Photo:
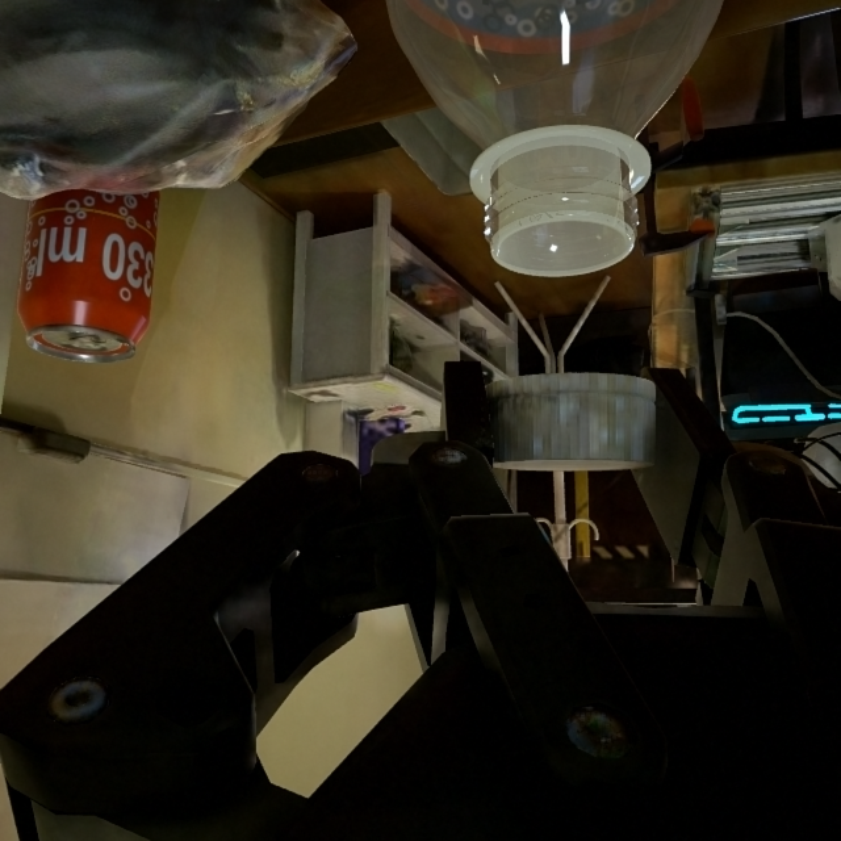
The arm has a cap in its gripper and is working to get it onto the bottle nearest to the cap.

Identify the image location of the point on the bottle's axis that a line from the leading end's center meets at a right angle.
(565,370)
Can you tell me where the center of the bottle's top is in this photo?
(561,249)
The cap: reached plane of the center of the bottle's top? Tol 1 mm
no
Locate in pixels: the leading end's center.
(568,386)
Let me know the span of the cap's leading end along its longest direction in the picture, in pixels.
170
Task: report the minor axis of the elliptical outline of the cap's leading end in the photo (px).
27
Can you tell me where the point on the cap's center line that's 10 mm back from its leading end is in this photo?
(569,440)
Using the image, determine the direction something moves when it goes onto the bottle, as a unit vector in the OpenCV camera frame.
[0.01, -0.97, 0.22]
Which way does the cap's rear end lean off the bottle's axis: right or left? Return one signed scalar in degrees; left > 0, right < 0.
+1
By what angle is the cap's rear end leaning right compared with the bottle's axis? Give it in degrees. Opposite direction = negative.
-1
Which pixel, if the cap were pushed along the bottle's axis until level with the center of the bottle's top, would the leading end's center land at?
(565,272)
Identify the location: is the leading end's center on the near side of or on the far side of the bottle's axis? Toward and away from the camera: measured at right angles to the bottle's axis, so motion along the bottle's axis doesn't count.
far side
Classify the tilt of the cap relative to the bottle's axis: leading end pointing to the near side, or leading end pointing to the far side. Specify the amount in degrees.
6 degrees to the near side
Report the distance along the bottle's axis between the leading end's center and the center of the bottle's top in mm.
22 mm
